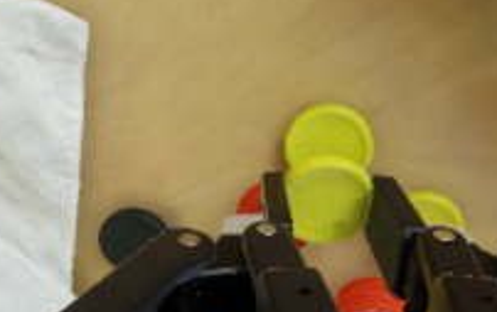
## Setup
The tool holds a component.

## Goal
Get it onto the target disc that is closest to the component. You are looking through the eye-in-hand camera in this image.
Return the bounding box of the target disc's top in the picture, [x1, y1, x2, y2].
[283, 108, 373, 189]
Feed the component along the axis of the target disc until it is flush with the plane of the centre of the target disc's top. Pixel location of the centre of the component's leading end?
[323, 166]
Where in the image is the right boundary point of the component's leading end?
[372, 192]
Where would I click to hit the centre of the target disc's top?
[328, 150]
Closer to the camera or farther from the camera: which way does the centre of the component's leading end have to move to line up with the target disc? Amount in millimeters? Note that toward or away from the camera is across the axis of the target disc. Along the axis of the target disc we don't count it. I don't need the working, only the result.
Closer, 6.7 mm
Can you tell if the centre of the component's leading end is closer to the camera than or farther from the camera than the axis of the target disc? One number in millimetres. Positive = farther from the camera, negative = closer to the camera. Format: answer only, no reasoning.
6.7
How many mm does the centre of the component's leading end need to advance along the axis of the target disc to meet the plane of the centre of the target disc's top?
22.4 mm
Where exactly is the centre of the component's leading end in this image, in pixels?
[323, 196]
